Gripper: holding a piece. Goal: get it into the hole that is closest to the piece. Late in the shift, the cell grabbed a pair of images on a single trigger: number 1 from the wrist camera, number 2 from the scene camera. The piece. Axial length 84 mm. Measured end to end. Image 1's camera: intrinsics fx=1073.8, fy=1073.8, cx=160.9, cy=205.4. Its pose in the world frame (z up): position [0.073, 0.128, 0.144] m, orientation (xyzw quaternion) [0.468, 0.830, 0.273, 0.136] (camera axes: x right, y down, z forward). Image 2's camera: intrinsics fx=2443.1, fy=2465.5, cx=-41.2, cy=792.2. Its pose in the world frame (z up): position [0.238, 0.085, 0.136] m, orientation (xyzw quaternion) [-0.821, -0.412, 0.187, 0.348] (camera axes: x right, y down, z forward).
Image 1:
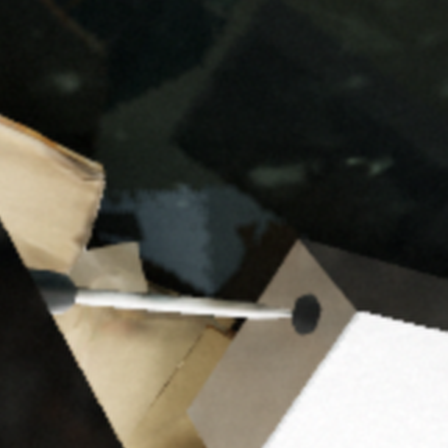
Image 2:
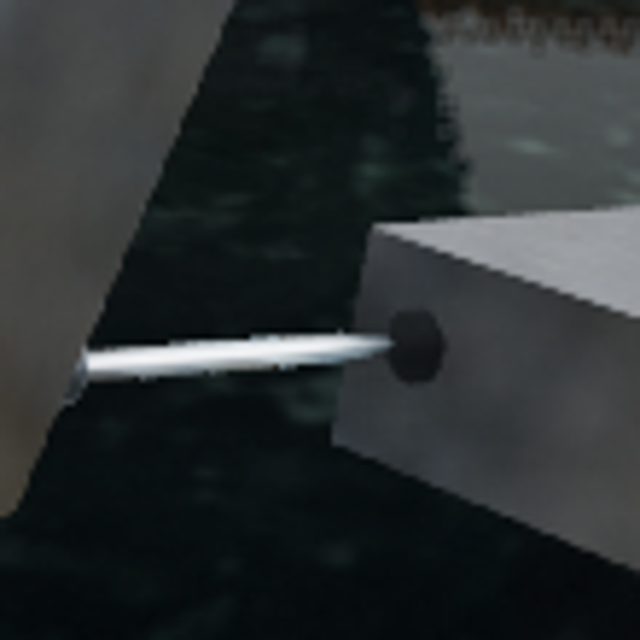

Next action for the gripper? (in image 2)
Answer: Tilt the piece's tail end 6 degrees away from the camera, pivoting on its leading end. Then guide it straight in.
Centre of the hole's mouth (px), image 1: (306, 314)
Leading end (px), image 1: (289, 313)
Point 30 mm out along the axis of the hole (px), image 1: (111, 270)
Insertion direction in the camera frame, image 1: [0.80, 0.22, 0.55]
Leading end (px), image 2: (387, 343)
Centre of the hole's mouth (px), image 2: (414, 346)
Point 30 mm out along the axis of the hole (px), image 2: (93, 382)
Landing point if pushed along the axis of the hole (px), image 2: (417, 340)
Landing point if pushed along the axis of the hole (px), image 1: (307, 317)
